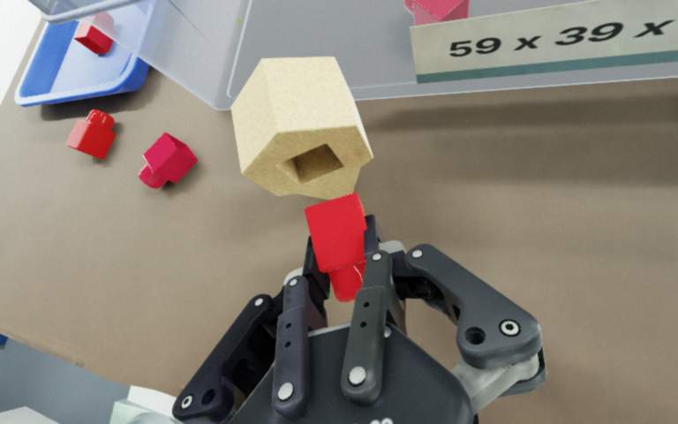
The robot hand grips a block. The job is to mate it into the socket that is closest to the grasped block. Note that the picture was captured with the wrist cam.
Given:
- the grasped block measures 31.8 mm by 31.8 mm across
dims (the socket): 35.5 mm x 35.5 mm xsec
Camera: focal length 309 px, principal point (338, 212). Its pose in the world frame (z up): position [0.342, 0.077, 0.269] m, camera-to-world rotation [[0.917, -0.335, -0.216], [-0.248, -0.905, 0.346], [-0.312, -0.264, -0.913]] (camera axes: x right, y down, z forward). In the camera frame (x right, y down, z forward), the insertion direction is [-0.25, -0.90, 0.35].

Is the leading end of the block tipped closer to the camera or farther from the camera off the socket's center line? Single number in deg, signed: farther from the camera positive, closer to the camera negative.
-7
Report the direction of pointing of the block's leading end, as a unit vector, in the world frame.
[0.03, 0.99, 0.11]
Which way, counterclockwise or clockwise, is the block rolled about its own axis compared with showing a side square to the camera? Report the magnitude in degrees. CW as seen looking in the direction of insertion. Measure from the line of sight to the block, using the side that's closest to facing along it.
counterclockwise, 7°
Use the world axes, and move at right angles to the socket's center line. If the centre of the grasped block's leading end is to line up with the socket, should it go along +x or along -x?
-x
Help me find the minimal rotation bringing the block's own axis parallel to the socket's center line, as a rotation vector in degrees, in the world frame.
[-6, 0, 2]
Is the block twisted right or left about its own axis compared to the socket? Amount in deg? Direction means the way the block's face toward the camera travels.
right, 7°
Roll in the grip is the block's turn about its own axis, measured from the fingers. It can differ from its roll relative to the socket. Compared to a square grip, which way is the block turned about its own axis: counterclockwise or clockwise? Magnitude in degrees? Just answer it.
clockwise, 7°
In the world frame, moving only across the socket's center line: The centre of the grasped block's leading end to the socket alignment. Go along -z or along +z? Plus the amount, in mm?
+z, 0.8 mm
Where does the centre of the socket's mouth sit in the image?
(311, 166)
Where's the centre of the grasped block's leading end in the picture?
(334, 206)
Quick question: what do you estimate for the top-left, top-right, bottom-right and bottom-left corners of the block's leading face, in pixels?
(303, 208), (356, 191), (362, 204), (316, 217)
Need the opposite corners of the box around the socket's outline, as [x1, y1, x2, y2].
[274, 142, 344, 184]
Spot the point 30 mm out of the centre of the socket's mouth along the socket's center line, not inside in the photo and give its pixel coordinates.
(322, 207)
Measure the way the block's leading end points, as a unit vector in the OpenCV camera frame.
[-0.25, -0.94, 0.24]
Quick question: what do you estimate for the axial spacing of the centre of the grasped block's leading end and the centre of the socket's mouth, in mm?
32.0 mm
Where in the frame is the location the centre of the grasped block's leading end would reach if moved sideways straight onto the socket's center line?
(322, 210)
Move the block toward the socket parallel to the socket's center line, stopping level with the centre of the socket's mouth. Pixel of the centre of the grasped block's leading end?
(322, 162)
